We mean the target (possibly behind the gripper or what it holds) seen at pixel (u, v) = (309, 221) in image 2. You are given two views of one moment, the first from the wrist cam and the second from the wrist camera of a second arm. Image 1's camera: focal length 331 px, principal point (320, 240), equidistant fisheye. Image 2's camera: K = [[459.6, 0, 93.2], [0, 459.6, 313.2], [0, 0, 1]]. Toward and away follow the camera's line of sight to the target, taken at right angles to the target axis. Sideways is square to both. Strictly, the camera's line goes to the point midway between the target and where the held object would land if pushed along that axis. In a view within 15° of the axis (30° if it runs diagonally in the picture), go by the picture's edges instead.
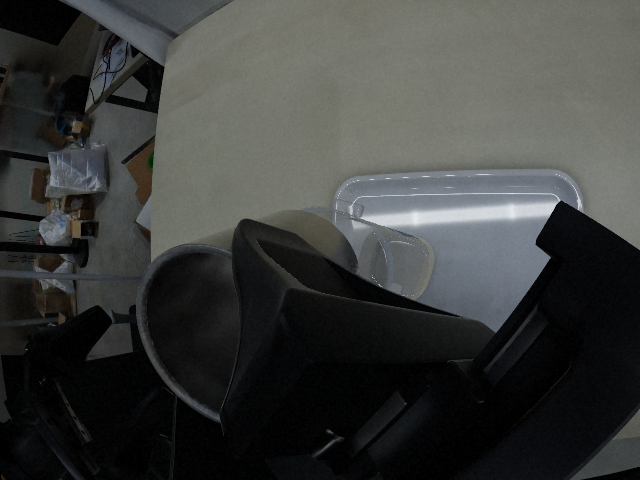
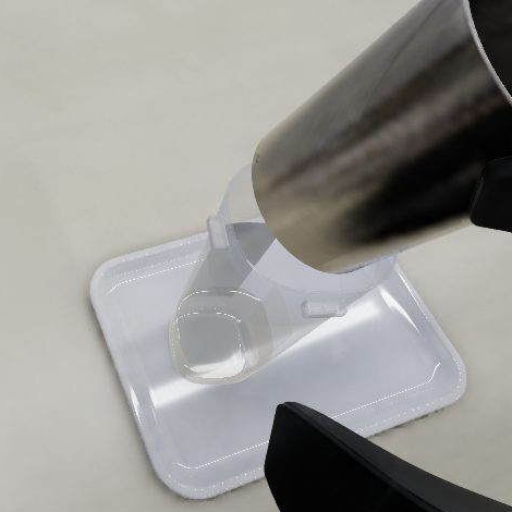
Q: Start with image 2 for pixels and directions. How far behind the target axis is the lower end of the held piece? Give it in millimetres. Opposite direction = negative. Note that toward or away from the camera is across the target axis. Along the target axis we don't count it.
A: -3.5
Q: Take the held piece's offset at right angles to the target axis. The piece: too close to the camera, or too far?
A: Too close
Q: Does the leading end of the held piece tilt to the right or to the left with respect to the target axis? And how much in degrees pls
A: 19 deg left
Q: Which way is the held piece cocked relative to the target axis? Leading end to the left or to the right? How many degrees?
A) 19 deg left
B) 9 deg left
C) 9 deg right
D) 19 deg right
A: A
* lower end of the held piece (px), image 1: (294, 275)
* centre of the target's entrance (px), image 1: (320, 276)
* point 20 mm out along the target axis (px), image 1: (300, 278)
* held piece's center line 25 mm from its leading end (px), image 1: (276, 291)
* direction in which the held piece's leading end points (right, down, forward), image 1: [0.27, -0.21, 0.94]
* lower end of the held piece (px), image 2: (319, 196)
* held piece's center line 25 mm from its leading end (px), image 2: (371, 164)
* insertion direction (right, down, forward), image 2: [-0.05, 0.40, 0.91]
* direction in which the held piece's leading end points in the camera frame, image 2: [-0.35, 0.24, 0.90]
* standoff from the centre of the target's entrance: 18.6 mm
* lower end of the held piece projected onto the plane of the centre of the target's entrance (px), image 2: (299, 222)
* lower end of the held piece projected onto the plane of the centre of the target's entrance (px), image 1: (313, 273)
